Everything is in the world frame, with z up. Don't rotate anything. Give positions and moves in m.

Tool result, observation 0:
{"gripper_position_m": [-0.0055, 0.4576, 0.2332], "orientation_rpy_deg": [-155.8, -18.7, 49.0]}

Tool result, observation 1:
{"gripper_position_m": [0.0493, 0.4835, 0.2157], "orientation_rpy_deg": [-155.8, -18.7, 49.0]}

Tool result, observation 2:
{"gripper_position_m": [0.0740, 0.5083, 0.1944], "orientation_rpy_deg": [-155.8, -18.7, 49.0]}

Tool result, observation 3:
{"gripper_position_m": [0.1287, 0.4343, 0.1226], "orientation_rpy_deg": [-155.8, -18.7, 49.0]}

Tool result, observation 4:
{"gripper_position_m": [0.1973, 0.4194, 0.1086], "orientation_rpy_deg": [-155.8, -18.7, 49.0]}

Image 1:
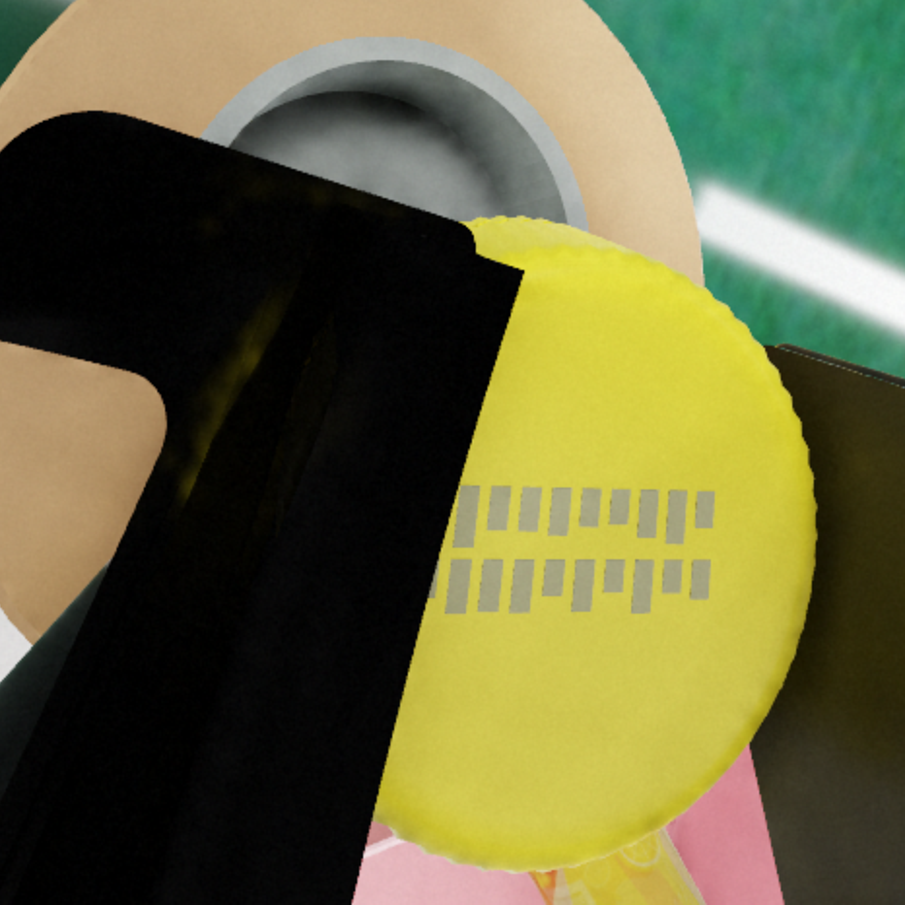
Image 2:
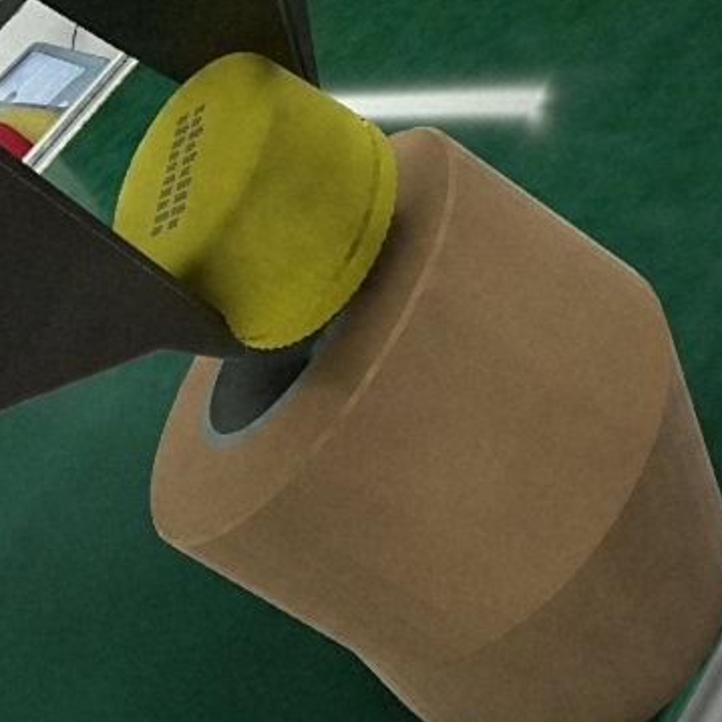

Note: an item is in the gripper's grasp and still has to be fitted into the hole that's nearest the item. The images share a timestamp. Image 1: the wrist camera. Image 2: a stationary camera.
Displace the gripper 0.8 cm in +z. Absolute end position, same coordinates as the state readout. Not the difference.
[0.1973, 0.4194, 0.1166]
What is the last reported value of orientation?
[-155.8, -18.7, 49.0]
